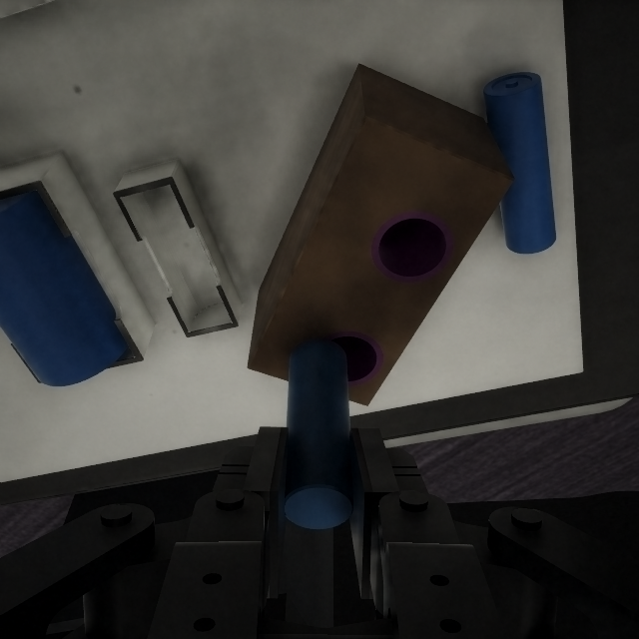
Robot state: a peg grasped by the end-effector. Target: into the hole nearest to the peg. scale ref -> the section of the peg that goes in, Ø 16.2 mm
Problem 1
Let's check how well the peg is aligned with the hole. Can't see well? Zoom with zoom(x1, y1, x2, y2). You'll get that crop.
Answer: zoom(200, 270, 510, 580)
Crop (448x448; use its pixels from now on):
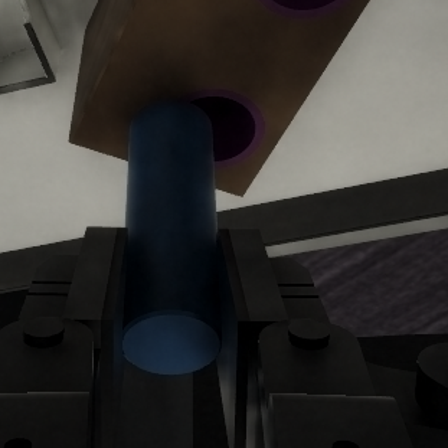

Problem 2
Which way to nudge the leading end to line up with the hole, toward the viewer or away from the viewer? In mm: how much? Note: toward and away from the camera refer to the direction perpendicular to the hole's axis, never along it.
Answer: 1.9 mm away

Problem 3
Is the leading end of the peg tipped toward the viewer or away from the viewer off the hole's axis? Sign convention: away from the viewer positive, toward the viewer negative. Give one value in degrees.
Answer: -1

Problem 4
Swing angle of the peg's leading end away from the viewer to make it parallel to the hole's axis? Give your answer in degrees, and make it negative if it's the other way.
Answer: 1
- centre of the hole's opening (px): [212, 129]
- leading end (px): [170, 129]
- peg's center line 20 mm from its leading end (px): [171, 203]
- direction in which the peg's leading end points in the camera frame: [-0.01, -0.61, 0.79]
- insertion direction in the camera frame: [0.01, -0.60, 0.80]
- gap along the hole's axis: 2.0 mm
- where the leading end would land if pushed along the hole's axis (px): [171, 122]
